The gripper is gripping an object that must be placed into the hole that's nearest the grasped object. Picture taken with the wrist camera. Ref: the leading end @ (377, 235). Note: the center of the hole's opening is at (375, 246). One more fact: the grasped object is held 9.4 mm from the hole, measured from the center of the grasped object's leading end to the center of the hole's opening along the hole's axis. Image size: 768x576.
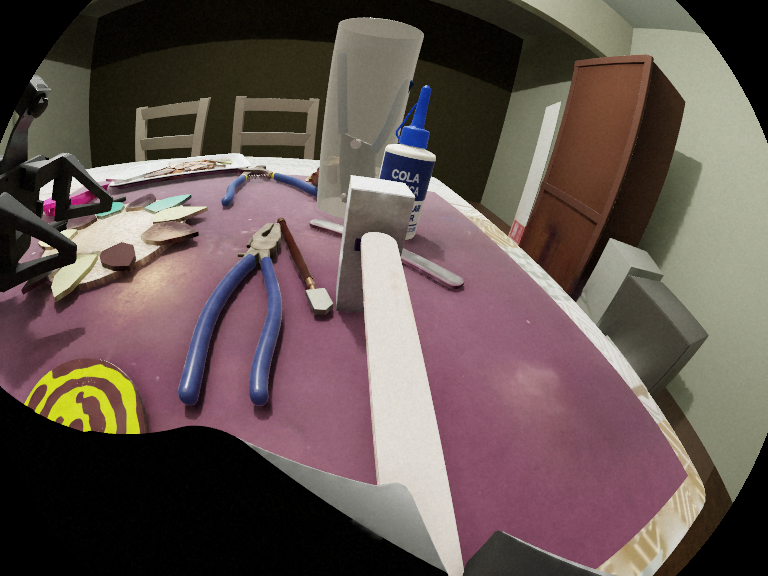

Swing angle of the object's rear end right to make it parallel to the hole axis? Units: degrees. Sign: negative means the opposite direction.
3
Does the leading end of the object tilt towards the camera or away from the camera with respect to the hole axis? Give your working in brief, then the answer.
If it were straight, the object would be seen about 25° from end-on
It's seen about 31° from end-on
Its rear end leans 31 - 25 = 6° away from the camera, so its leading end points towards the camera
Answer: towards
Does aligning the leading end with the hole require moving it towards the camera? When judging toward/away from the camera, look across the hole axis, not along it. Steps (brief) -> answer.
Leading end at (377, 235), hole at (375, 246)
Gap along the axis ≈ 9.4 mm
Pushed straight in, it lands at (376, 228)
Its miss has a component of 17.5 px towards the camera
Scale that way ≈ 1.48 px/mm
Offset = 17.5 / 1.48 = 11.8 mm
Answer: no
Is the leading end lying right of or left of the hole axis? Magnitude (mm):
right, 2.8 mm
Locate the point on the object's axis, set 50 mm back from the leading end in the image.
(386, 295)
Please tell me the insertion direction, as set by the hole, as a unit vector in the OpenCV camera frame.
[-0.12, -0.58, 0.81]
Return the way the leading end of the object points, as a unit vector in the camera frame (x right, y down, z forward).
[-0.09, -0.66, 0.74]
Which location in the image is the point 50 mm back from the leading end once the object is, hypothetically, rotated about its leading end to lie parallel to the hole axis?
(389, 285)
